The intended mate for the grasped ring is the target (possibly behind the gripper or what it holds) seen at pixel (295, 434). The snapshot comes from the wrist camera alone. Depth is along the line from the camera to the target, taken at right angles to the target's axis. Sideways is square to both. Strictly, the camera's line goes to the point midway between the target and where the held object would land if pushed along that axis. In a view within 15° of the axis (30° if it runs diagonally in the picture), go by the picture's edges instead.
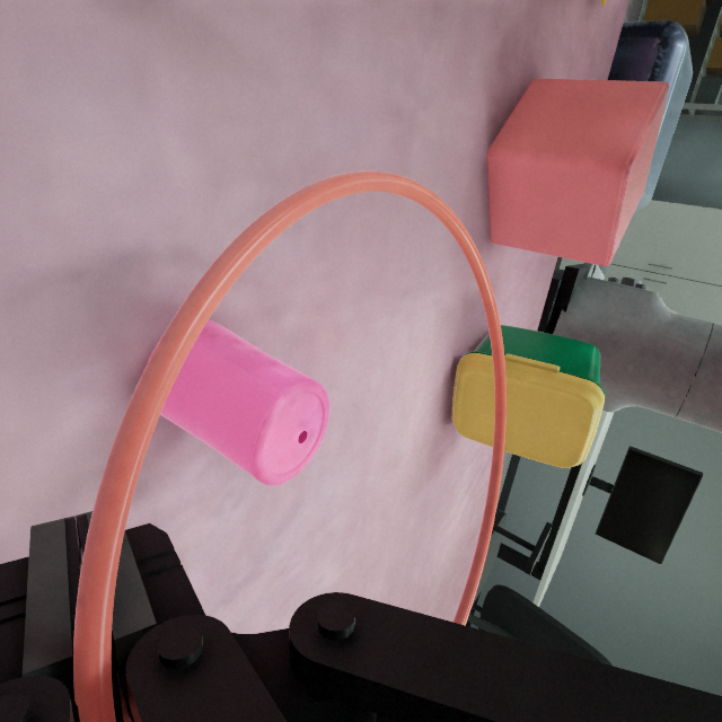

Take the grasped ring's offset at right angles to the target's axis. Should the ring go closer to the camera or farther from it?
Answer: Closer
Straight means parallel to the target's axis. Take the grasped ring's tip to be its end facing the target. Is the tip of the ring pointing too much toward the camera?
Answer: No
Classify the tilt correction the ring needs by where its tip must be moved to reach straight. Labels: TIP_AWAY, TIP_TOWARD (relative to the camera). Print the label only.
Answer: TIP_TOWARD
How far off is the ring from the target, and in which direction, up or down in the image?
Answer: 2.0 mm down
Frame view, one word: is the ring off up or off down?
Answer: down
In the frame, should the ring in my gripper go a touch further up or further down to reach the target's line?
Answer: up
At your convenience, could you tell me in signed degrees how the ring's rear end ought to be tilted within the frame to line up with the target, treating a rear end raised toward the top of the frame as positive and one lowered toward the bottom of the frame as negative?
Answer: -11°
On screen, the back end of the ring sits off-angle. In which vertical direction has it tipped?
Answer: Up
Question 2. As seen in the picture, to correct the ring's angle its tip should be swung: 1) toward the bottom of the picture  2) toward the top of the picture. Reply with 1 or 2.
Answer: 2
